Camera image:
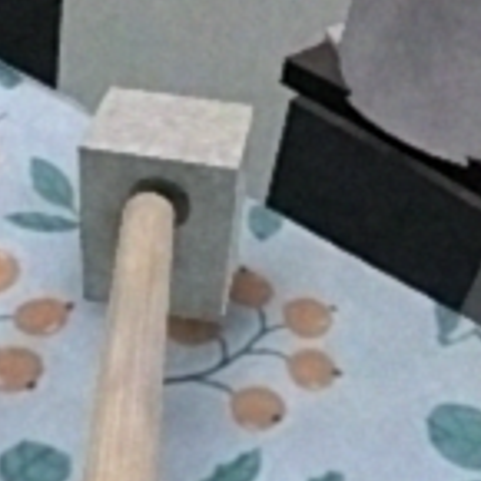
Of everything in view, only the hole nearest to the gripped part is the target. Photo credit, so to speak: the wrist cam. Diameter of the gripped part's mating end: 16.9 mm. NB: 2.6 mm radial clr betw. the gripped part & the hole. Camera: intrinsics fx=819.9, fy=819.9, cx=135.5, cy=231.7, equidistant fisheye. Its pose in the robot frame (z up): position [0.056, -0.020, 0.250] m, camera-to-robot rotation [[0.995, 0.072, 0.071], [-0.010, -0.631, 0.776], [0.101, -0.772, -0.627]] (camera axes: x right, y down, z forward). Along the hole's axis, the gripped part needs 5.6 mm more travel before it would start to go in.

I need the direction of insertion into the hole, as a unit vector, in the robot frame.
[0.25, 0.97, 0.00]
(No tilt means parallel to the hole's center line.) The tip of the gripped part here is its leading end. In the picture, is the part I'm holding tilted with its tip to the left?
Yes
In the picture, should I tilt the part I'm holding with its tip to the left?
No
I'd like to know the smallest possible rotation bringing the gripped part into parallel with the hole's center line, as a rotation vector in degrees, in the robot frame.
[4, -1, -9]
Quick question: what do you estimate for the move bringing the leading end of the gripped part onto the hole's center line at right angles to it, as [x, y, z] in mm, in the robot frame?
[2.1, -0.5, 0.4]
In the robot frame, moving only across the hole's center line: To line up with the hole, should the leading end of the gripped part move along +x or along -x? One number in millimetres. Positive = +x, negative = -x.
2
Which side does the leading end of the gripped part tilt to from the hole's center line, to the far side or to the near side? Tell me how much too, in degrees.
far side, 5.9°
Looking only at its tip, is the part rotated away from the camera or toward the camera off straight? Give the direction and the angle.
Away from the camera, 5.9°
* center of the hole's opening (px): (158, 204)
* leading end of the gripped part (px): (148, 213)
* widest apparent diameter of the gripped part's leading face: 51 px
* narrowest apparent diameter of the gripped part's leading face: 42 px
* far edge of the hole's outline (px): (149, 228)
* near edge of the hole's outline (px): (168, 179)
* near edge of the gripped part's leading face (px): (156, 192)
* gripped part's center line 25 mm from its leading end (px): (144, 257)
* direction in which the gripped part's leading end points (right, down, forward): [0.07, -0.56, 0.82]
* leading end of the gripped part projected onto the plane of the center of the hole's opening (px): (152, 203)
